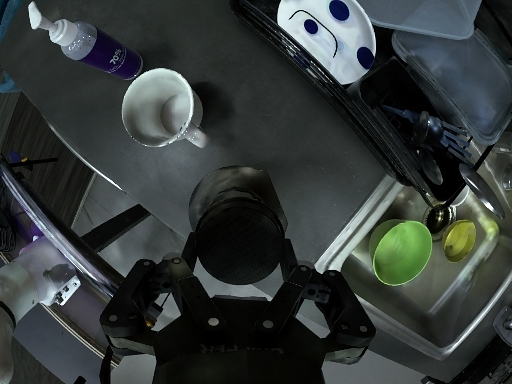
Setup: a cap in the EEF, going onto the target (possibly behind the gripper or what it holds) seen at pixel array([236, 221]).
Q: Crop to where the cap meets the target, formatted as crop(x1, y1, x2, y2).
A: crop(180, 170, 330, 320)
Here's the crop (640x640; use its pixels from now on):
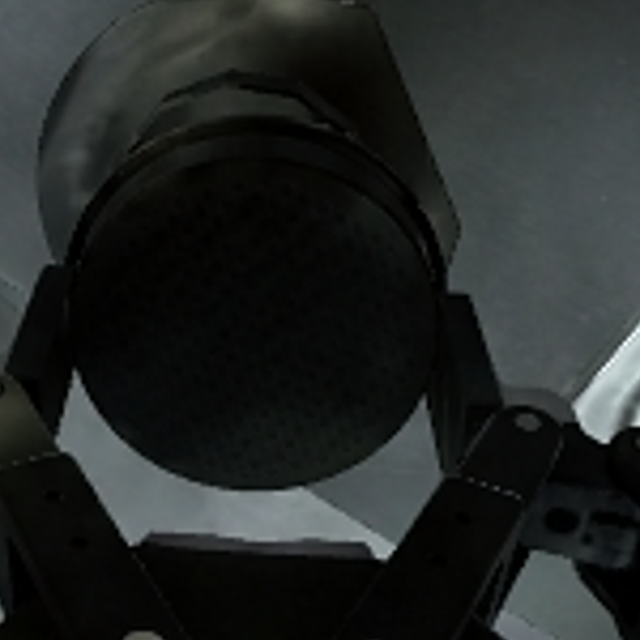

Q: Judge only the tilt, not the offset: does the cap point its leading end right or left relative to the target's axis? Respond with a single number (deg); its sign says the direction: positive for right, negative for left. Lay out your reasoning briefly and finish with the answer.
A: Leading end at (254, 298)
10 mm back along its center line: (254, 320)
If it were straight, that would be at (250, 318)
The difference has a component of 4.5 px right
At about 5.41 px/mm, that's 4.5 / 5.41 = 0.8 mm
Its tail end leans asin(0.8 / 10) = 5° that way, so its leading end points left
Answer: -5
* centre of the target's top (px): (240, 217)
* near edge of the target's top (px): (275, 85)
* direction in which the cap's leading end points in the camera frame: [-0.06, -0.22, 0.97]

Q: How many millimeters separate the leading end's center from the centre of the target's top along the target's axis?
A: Can't tell exactly at this size: about 23 to 48 mm. A closer look would settle it.
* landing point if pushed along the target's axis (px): (268, 234)
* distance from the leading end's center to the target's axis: 7.4 mm
